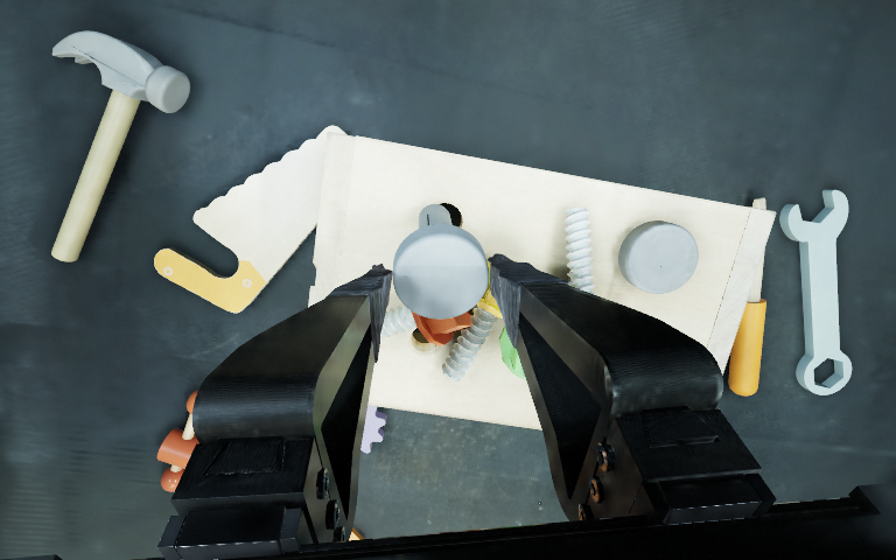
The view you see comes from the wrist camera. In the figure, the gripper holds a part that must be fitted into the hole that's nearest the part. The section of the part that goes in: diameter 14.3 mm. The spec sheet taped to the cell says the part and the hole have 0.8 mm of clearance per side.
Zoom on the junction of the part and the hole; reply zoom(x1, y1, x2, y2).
zoom(380, 180, 500, 300)
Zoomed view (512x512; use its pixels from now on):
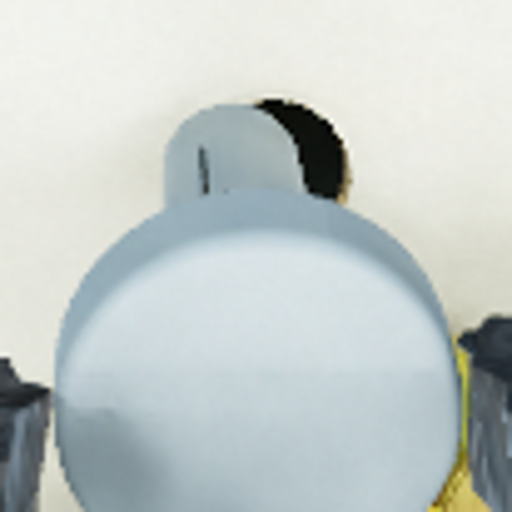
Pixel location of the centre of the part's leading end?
[230, 166]
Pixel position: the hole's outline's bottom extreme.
[275, 253]
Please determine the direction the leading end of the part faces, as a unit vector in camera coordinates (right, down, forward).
[-0.07, -0.50, 0.87]
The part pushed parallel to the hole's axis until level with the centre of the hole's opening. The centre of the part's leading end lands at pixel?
[230, 163]
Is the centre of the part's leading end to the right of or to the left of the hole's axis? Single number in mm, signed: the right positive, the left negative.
-4.7
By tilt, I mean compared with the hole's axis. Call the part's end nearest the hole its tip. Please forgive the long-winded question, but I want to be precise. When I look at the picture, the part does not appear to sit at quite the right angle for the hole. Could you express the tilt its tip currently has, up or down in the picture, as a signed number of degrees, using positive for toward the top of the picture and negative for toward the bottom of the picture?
+17°
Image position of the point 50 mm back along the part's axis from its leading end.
[257, 400]
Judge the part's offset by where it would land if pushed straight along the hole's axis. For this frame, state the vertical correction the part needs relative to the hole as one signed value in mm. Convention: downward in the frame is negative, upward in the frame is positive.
-1.4 mm
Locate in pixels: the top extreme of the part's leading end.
[230, 101]
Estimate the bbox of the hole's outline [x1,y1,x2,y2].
[197, 99, 351, 253]
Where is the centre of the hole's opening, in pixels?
[274, 176]
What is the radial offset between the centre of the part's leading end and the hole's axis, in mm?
4.9 mm
